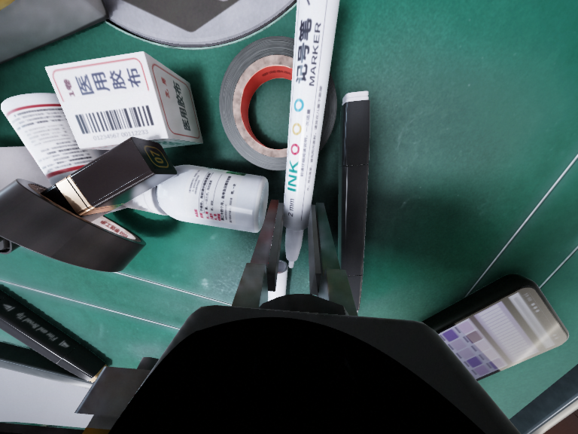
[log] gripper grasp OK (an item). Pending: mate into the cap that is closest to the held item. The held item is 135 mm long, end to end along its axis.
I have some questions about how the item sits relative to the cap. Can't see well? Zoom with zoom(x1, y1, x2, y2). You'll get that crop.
zoom(260, 200, 360, 300)
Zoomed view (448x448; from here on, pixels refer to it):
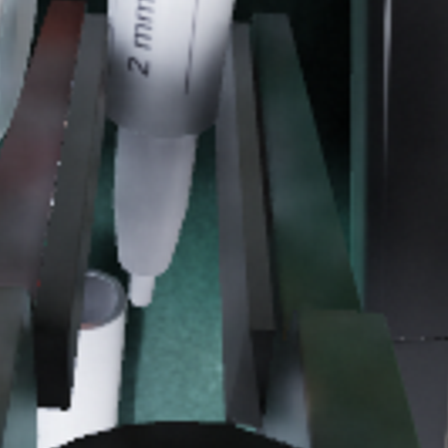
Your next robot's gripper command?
Shift the item 9 mm left and 10 mm away from the camera. Then guide it straight in.
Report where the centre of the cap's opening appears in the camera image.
[81, 297]
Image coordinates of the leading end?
[139, 304]
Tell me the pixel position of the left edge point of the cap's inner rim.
[46, 295]
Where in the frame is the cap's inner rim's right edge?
[116, 299]
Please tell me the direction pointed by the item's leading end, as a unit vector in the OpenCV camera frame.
[-0.07, 0.89, 0.45]
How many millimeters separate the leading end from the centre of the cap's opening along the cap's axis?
8 mm
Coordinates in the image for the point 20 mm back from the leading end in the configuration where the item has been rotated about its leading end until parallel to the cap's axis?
[149, 190]
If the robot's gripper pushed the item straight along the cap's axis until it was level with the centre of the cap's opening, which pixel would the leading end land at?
[136, 346]
